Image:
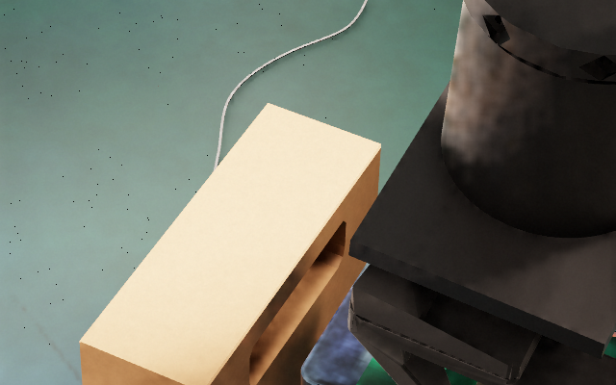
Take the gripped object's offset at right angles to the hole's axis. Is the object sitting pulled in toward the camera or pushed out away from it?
Pushed out away from the camera, 3 mm.
